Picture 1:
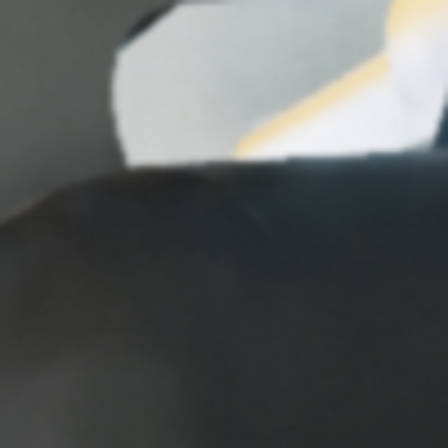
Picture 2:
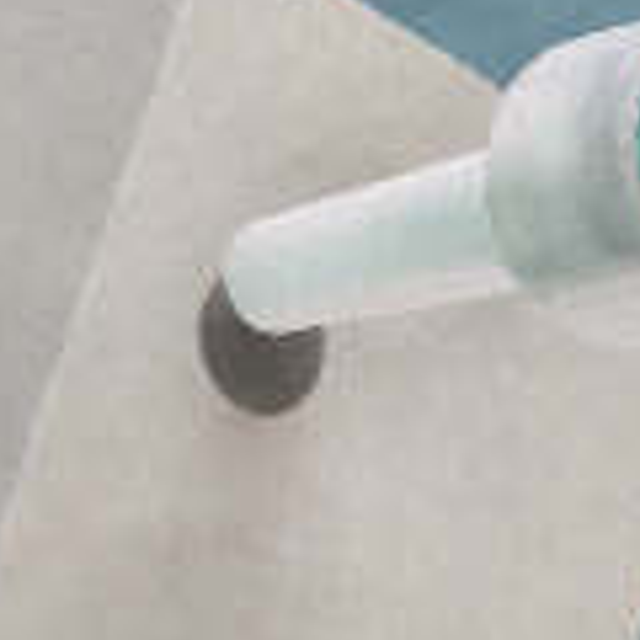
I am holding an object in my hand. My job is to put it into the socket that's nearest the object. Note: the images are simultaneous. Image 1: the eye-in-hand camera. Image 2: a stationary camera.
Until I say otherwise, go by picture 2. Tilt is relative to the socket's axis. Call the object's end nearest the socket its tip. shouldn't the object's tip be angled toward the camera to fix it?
yes

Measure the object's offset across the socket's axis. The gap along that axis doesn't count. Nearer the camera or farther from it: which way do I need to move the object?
Nearer the camera.

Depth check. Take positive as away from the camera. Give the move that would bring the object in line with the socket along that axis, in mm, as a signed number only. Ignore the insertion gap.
-0.7

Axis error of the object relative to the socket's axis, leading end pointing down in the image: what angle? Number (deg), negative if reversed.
1.2

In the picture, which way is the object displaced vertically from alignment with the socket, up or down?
Up

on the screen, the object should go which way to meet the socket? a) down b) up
a

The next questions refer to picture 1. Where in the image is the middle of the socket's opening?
(286, 160)

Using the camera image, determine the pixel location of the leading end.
(262, 168)

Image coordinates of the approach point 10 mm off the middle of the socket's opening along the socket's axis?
(350, 123)

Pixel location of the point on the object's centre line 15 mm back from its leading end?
(361, 118)

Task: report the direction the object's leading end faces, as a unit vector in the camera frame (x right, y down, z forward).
[-0.51, 0.43, 0.74]

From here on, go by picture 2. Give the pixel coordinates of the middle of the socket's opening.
(261, 338)

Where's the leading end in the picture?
(268, 277)

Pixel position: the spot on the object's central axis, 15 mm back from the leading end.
(434, 236)

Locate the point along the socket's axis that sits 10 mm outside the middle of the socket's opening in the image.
(376, 315)

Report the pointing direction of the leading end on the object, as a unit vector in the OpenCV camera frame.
[-0.54, 0.16, 0.83]

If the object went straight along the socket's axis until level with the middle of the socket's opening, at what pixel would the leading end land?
(259, 278)

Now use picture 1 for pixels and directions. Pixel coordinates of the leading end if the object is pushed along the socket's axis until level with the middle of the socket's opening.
(257, 171)
